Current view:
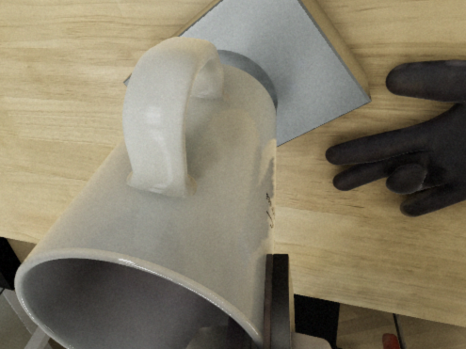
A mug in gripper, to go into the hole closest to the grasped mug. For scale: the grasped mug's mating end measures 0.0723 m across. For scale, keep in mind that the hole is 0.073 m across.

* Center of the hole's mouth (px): [221, 101]

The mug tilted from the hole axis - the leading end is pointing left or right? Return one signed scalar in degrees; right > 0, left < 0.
-2

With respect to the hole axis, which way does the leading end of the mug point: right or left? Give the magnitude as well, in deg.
Left, 2°
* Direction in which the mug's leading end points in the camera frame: [0.24, -0.59, 0.77]

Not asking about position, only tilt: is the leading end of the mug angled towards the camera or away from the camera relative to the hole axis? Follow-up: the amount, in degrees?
Towards, 1°
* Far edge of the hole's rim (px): [204, 140]
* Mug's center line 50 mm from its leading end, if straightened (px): [193, 169]
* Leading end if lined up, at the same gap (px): [211, 124]
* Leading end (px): [217, 114]
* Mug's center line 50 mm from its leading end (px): [196, 171]
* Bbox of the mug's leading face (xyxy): [162, 61, 276, 158]

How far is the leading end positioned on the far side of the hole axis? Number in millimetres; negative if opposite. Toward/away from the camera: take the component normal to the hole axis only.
-8.7

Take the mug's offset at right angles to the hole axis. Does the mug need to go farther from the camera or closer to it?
Farther from the camera, by 8.7 mm.
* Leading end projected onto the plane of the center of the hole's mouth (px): [227, 91]
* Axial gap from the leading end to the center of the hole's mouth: 27.8 mm
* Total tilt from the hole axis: 2°
